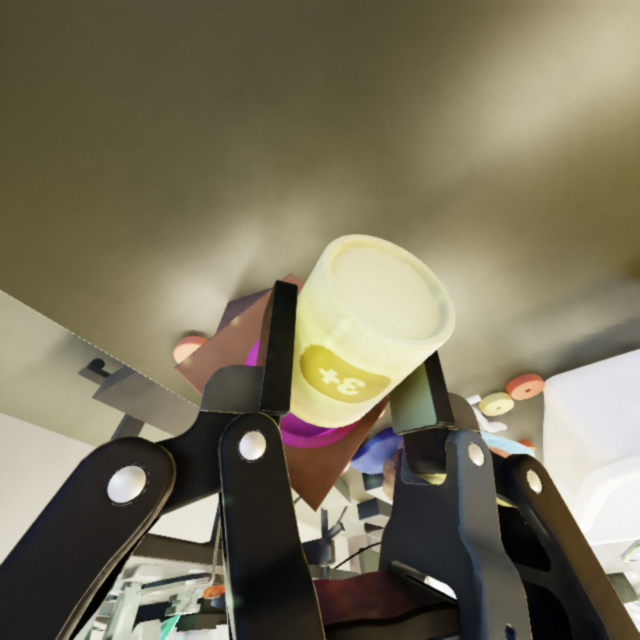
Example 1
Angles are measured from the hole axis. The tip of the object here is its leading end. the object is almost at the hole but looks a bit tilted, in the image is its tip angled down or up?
its tip is angled down.
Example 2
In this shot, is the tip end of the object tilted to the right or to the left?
It's tilted to the left.
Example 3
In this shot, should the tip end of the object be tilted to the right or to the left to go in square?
It should be tilted to the right.
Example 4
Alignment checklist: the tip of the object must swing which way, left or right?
right
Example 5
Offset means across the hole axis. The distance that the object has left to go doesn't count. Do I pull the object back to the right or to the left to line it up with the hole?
left
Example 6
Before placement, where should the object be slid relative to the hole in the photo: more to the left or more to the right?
It should be slid more to the left.
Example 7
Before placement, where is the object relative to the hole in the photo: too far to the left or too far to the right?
It's too far to the right.
